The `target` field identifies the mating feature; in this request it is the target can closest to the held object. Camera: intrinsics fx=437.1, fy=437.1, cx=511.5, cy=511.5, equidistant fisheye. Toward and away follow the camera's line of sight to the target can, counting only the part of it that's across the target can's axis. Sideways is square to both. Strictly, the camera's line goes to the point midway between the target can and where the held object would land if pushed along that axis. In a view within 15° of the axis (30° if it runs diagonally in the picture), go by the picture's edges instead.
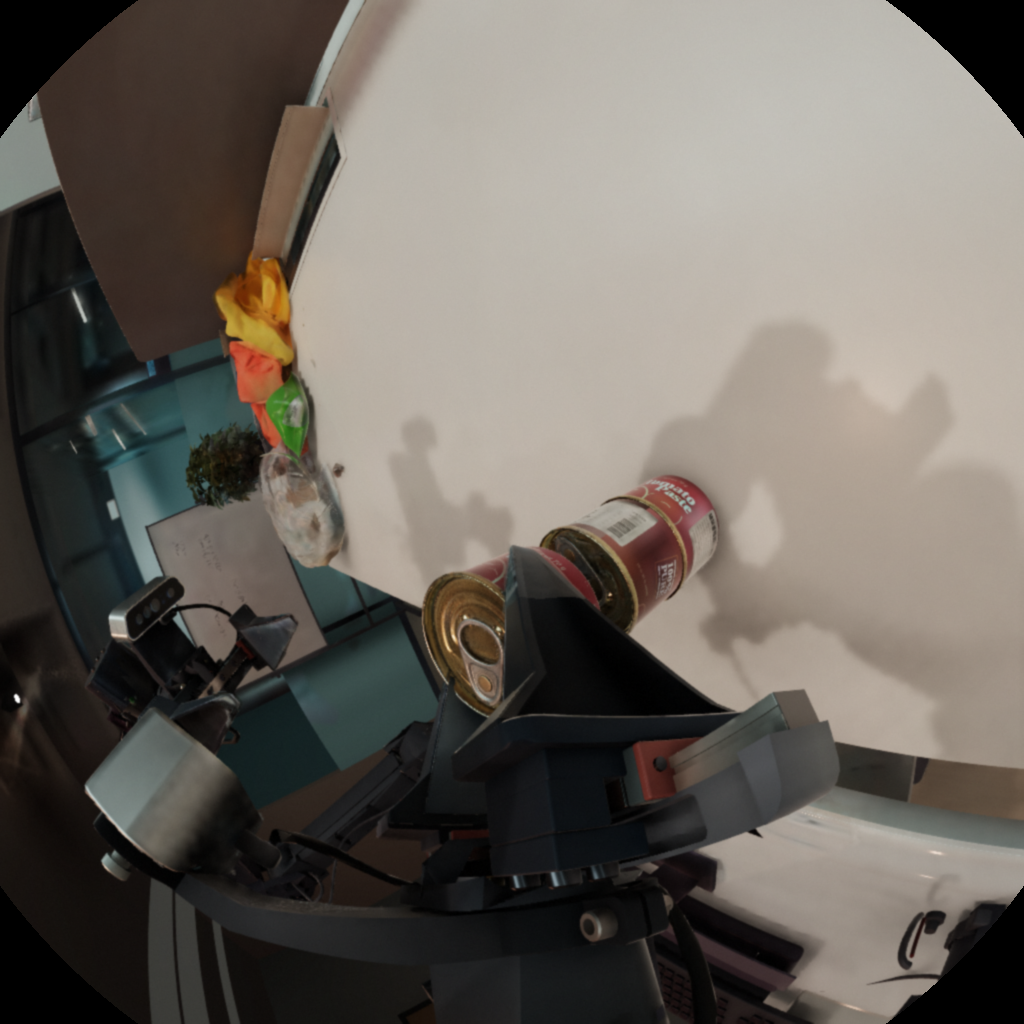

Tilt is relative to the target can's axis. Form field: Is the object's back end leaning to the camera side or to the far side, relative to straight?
The back end leans 16° to the camera side.

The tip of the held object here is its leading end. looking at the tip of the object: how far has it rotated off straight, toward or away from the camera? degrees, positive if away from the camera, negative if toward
+16°
